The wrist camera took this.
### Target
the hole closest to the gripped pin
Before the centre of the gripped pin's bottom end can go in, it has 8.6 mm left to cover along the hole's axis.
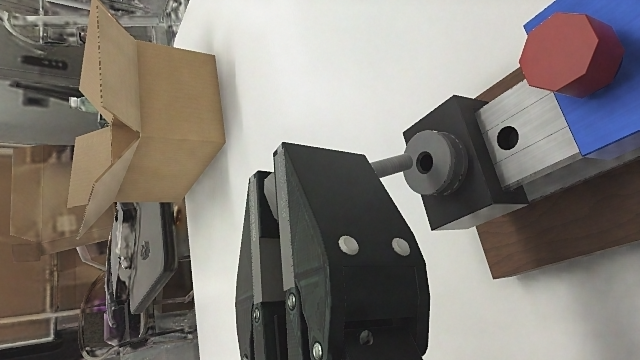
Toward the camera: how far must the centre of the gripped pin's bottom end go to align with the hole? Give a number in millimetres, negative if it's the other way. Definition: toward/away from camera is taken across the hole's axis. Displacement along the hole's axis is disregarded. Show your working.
Leading end at [408, 161], hole at [424, 162]
Gap along the axis ≈ 8.6 mm
Pushed straight in, it lands at [425, 162]
Its miss has a component of 0.7 px toward the camera
Scale that way ≈ 2.01 px/mm
Offset = 0.7 / 2.01 = 0.3 mm
Answer: -0.3
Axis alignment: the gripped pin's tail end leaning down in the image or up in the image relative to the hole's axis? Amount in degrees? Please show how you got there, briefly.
Leading end at [408, 161]
10 mm back along its center line: [388, 166]
If it were straight, that would be at [387, 159]
The difference has a component of 6.9 px down in the image
At about 2.9 px/mm, that's 6.9 / 2.9 = 2.4 mm
Its tail end leans asin(2.4 / 10) = 14° that way, so its leading end points up in the image
Answer: down, 14°
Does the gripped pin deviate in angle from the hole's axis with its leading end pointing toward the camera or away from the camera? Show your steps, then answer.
Leading end at [408, 161]
10 mm back along its center line: [388, 166]
If it were straight, that would be at [387, 159]
The difference has a component of 1.7 px toward the camera
At about 1.95 px/mm, that's 1.7 / 1.95 = 0.9 mm
Its tail end leans asin(0.9 / 10) = 5° that way, so its leading end points away from the camera
Answer: away
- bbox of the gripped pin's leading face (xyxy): [401, 152, 414, 169]
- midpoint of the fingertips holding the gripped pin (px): [306, 176]
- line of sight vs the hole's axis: 44°
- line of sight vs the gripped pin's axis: 42°
